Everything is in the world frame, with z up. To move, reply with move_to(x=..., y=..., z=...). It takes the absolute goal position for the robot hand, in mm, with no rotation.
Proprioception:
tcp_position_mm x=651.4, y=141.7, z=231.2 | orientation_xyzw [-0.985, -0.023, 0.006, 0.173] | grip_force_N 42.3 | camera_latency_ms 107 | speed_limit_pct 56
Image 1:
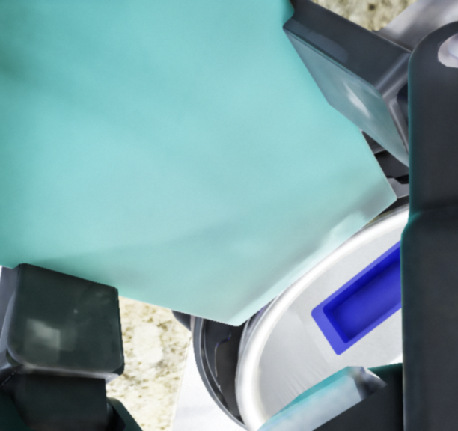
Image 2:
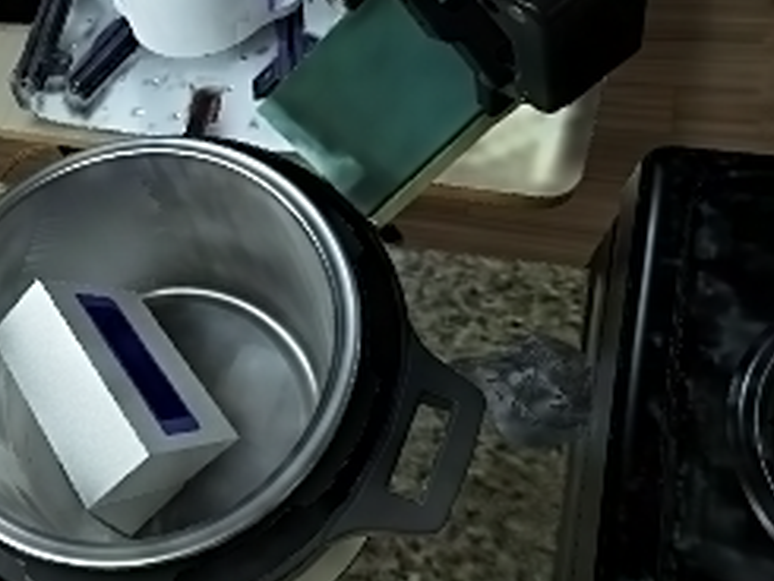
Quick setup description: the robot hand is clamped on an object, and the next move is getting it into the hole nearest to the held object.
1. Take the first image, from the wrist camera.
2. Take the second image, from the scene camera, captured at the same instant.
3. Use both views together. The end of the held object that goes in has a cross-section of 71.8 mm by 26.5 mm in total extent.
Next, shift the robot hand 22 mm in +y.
move_to(x=651.4, y=163.7, z=231.2)
